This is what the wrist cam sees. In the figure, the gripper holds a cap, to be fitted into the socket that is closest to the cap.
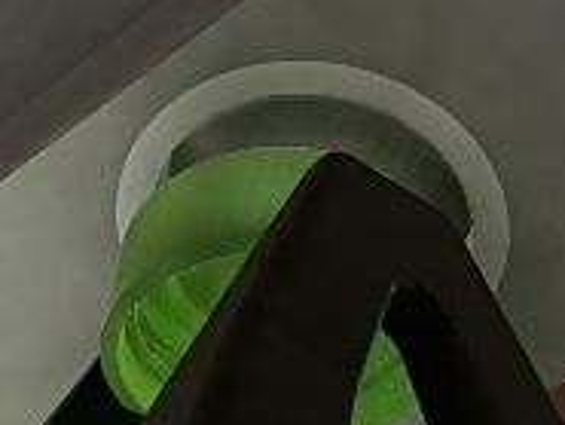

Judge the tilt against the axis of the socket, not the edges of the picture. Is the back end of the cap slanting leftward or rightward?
It slants rightward.
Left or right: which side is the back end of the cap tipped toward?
Right
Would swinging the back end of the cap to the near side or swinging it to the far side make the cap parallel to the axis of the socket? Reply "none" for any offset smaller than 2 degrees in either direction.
near side
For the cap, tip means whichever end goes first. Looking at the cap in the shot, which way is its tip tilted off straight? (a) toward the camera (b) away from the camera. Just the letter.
a
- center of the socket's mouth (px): (310, 232)
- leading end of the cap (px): (280, 253)
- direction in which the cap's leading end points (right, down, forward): [-0.02, -0.65, 0.76]
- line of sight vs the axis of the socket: 37 degrees
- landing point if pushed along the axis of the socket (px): (287, 229)
